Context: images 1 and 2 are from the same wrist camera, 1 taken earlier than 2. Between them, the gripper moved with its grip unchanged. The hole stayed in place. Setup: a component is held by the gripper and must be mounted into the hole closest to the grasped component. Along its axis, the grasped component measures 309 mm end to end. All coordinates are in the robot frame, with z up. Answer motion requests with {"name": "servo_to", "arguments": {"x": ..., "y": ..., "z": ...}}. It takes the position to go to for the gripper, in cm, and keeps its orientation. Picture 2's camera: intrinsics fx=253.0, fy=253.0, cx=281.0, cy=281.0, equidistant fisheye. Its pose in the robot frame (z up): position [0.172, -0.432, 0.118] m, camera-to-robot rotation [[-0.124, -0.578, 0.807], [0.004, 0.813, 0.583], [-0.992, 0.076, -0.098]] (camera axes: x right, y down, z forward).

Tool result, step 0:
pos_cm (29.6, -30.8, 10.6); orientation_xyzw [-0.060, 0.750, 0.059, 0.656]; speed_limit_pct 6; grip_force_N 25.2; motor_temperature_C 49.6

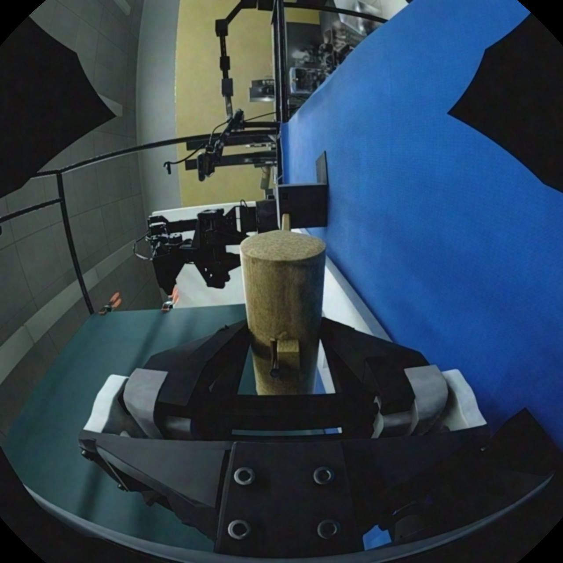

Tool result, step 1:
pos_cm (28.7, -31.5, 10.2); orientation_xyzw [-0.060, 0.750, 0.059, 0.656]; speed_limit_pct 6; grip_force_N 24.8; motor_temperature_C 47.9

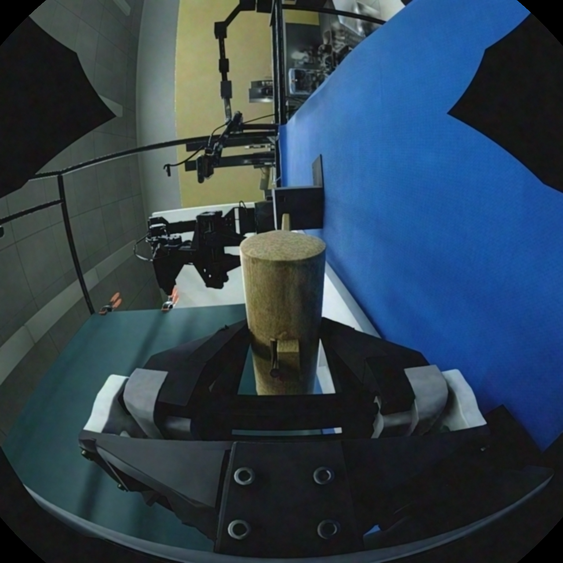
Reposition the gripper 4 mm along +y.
{"name": "servo_to", "arguments": {"x": 28.7, "y": -31.1, "z": 10.2}}
